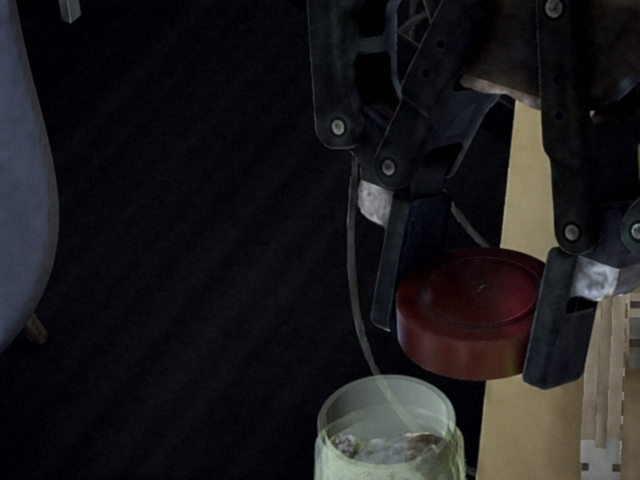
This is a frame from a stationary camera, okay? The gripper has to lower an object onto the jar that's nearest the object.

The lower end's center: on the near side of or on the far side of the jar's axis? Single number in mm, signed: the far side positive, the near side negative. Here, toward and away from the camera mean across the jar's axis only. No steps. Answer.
-3
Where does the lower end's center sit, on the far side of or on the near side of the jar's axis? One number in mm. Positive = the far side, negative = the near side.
-3
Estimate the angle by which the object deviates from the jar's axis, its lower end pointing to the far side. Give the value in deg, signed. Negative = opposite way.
-6
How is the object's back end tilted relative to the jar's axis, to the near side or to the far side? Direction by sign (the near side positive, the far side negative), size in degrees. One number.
-6
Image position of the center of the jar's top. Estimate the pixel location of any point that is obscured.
(386, 421)
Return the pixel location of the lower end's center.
(481, 330)
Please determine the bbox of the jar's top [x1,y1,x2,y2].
[316, 374, 455, 469]
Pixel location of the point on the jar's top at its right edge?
(455, 418)
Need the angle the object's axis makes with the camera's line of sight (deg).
54
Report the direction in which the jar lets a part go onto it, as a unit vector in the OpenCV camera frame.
[0.06, 0.77, 0.63]
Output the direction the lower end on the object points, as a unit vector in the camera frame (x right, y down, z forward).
[0.05, 0.83, 0.55]
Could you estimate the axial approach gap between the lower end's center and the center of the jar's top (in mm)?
34
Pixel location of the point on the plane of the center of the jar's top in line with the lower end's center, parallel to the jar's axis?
(484, 423)
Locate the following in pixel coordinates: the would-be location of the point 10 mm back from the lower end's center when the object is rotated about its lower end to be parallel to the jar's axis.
(480, 302)
